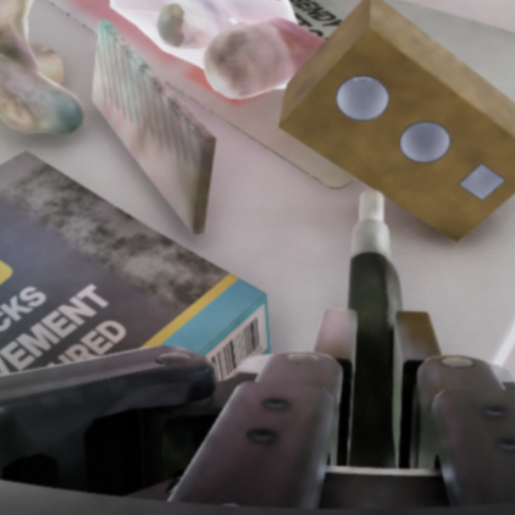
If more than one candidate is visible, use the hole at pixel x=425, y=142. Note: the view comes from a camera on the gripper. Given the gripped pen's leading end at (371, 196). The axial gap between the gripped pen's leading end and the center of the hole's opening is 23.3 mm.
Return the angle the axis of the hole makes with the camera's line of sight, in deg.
35°
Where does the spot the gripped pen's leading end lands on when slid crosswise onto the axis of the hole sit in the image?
(430, 194)
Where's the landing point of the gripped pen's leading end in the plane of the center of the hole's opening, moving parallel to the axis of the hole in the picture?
(371, 144)
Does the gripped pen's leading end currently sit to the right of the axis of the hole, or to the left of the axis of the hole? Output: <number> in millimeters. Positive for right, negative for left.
-15.1
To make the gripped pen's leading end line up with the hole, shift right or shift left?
Right
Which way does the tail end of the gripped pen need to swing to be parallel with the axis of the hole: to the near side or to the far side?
Near side
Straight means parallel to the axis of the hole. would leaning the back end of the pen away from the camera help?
no
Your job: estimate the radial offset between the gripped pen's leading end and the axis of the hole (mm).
15.1 mm
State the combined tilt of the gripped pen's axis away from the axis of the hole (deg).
7°
